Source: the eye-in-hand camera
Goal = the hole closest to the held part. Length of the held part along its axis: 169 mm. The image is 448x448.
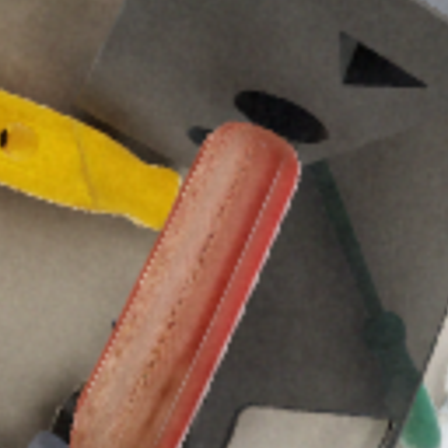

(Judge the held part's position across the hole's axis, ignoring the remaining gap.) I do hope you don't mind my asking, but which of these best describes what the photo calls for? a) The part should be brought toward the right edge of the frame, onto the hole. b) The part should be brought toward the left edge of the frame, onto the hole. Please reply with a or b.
a
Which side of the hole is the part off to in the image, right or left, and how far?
Left, 1.6 mm
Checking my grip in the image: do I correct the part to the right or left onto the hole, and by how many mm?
Right, 1.6 mm
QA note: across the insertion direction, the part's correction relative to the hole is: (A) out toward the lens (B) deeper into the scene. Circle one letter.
B
